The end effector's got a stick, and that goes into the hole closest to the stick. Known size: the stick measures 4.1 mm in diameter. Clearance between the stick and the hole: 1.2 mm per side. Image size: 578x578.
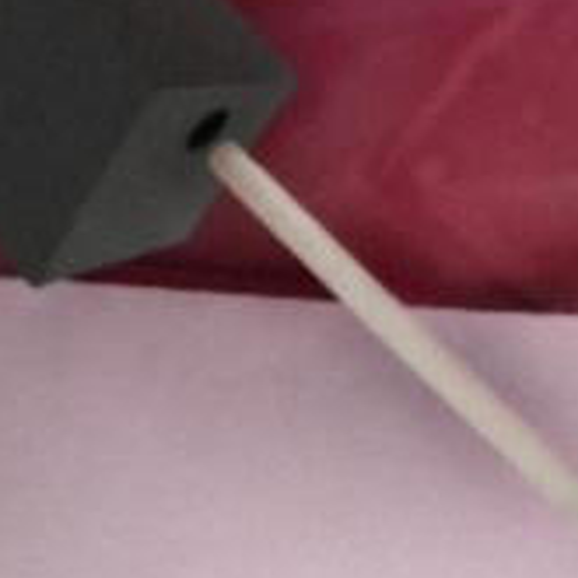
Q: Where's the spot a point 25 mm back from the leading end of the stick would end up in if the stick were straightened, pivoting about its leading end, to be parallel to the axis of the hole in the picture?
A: (360, 299)

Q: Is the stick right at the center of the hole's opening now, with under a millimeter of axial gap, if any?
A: no

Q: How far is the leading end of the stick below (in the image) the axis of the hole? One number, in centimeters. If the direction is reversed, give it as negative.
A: 0.07

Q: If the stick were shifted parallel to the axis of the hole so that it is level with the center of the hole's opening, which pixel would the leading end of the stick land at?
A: (203, 135)

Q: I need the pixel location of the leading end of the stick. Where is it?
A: (220, 152)

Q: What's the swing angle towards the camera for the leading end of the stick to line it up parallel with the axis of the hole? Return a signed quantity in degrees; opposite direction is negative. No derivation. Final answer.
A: 9

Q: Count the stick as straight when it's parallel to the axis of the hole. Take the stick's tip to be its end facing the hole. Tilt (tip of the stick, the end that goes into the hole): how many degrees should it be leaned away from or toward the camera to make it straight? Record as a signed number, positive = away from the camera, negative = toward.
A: -9°

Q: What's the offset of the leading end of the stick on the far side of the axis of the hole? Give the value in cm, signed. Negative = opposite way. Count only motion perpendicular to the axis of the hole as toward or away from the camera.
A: 0.03
